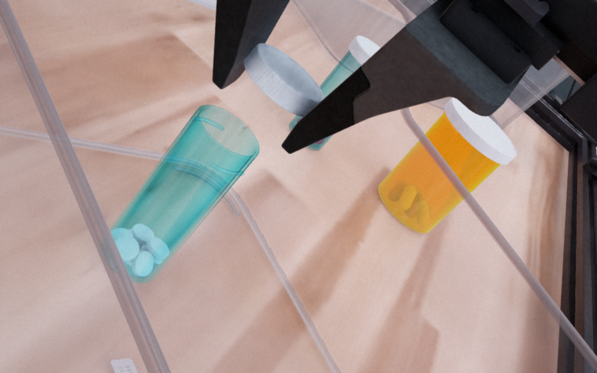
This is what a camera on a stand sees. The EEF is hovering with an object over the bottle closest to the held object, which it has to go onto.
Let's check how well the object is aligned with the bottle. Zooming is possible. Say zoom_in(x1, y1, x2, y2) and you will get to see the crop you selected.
zoom_in(140, 0, 330, 190)
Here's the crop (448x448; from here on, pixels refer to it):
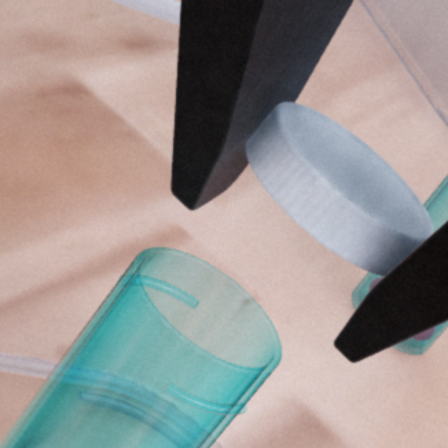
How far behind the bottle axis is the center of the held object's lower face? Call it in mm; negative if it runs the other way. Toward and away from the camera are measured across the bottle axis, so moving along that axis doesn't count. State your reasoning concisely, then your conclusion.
Bottom at (325, 207), bottle at (209, 308)
Gap along the axis ≈ 16.4 mm
Pushed straight on, it lands at (253, 296)
Its miss has a component of 35.9 px away from the viewer
Scale that way ≈ 3.27 px/mm
Offset = 35.9 / 3.27 = 11.0 mm
Final answer: +11.0
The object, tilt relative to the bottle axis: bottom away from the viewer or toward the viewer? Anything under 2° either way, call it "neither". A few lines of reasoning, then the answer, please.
Bottom at (325, 207)
10 mm back along its center line: (373, 149)
If it were straight, that would be at (370, 149)
The difference has a component of 1.7 px away from the viewer
At about 2.58 px/mm, that's 1.7 / 2.58 = 0.7 mm
Its tail end leans asin(0.7 / 10) = 4° that way, so its bottom points toward the viewer
Final answer: Toward
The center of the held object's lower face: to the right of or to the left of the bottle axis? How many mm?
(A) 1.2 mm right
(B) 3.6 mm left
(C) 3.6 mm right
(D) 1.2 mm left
C
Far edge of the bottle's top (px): (233, 279)
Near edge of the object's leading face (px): (305, 233)
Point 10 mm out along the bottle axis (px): (253, 251)
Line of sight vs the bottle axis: 64°
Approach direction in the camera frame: [-0.59, 0.68, 0.44]
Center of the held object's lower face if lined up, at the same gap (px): (283, 214)
